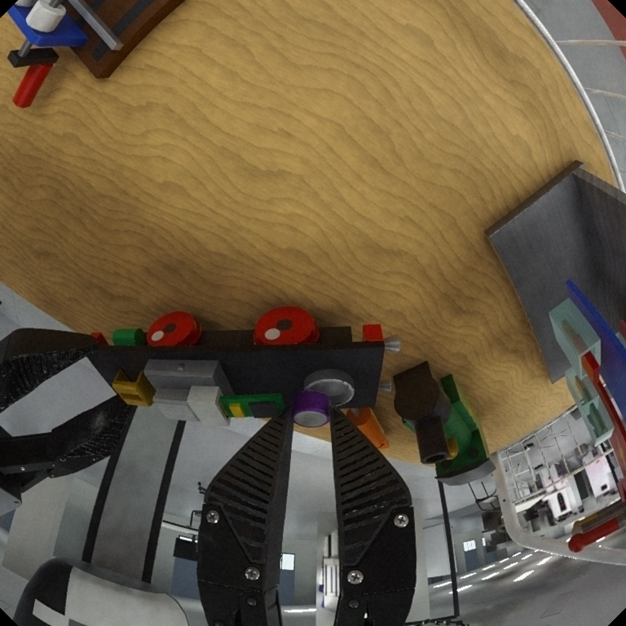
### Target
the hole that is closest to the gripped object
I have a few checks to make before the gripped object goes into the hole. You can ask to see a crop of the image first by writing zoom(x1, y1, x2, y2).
zoom(250, 320, 380, 450)
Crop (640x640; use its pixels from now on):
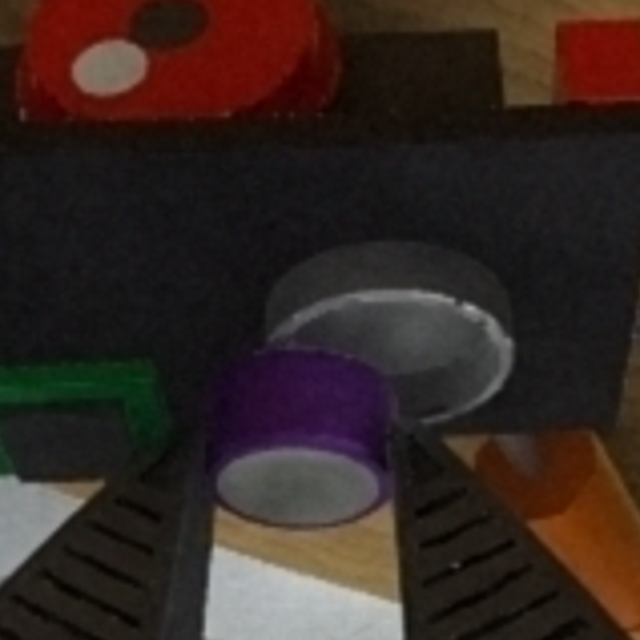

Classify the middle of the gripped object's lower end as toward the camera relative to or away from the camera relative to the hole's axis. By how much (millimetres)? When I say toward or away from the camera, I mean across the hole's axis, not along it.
5.2 mm away

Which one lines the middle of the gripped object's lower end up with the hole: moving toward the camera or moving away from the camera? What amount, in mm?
5.2 mm toward

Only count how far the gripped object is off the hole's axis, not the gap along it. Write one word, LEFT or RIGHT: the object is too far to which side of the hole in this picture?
LEFT

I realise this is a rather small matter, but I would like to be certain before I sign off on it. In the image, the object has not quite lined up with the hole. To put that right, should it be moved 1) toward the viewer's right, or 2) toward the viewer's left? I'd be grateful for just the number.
1

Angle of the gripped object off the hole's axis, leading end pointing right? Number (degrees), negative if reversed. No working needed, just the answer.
0.4
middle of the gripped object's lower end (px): (300, 396)
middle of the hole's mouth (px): (388, 365)
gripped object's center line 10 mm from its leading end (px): (297, 488)
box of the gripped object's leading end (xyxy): [206, 343, 396, 444]
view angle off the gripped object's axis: 57.7 degrees
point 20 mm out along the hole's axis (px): (392, 560)

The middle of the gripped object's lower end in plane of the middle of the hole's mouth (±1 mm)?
yes
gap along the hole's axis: 0.2 mm
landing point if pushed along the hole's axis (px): (300, 395)
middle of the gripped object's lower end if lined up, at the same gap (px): (388, 366)
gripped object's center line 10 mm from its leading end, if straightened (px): (298, 488)
